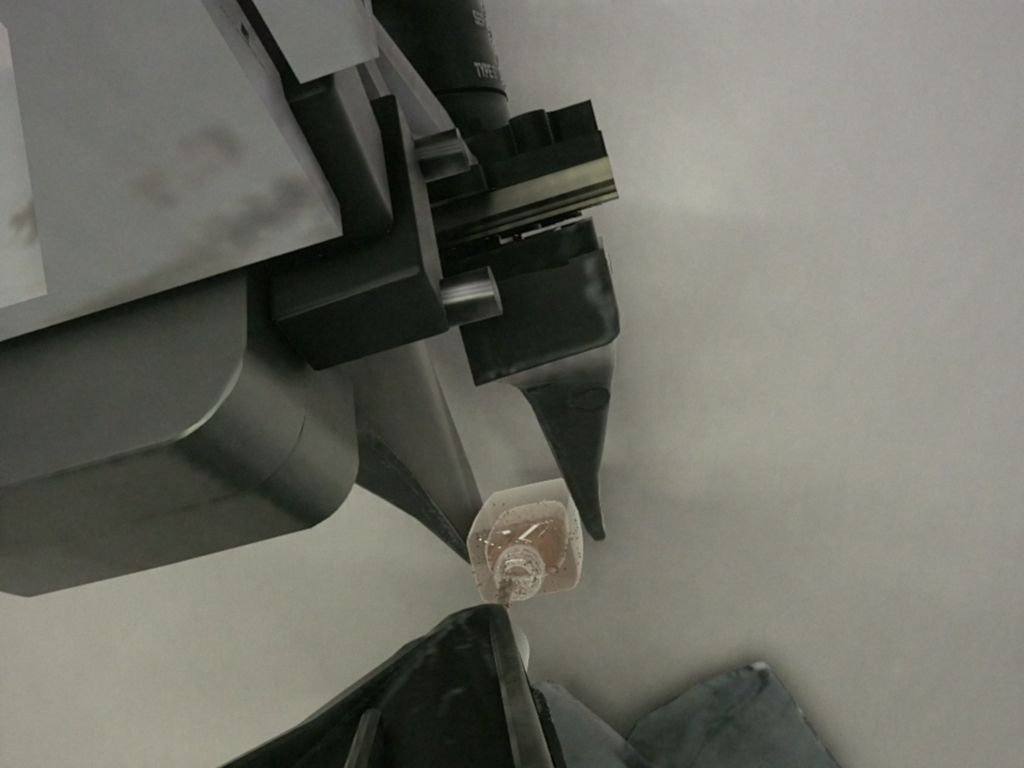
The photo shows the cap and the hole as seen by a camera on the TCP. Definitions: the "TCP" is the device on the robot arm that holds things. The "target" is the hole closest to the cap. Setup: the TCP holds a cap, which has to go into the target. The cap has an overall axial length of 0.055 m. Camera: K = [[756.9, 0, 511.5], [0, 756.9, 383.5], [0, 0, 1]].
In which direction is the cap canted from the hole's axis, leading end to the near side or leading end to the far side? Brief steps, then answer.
If it were straight, the cap would be seen about 25° from end-on
It's seen about 31° from end-on
Its tail end leans 31 - 25 = 6° to the far side, so its leading end points to the near side
Answer: Near side
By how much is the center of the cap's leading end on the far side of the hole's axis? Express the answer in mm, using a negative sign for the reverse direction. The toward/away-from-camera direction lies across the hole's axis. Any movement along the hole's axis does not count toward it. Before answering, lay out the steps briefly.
Leading end at [508, 583], hole at [517, 579]
Gap along the axis ≈ 1.3 mm
Pushed straight in, it lands at [509, 581]
Its miss has a component of 4.0 px to the far side
Scale that way ≈ 4.02 px/mm
Offset = 4.0 / 4.02 = 1.0 mm
Answer: 1.0
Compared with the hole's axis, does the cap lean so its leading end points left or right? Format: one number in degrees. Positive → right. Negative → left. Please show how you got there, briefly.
Leading end at [508, 583]
10 mm back along its center line: [503, 606]
If it were straight, that would be at [502, 602]
The difference has a component of 2.1 px right
At about 4.6 px/mm, that's 2.1 / 4.6 = 0.5 mm
Its tail end leans asin(0.5 / 10) = 3° that way, so its leading end points left
Answer: -3
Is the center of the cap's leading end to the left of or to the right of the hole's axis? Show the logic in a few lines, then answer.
Leading end at [508, 583], hole at [517, 579]
Gap along the axis ≈ 1.3 mm
Pushed straight in, it lands at [509, 581]
Its miss has a component of 7.1 px left
Scale that way ≈ 4.31 px/mm
Offset = 7.1 / 4.31 = 1.6 mm
Answer: Left
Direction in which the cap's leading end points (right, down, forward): [0.11, -0.26, 0.96]
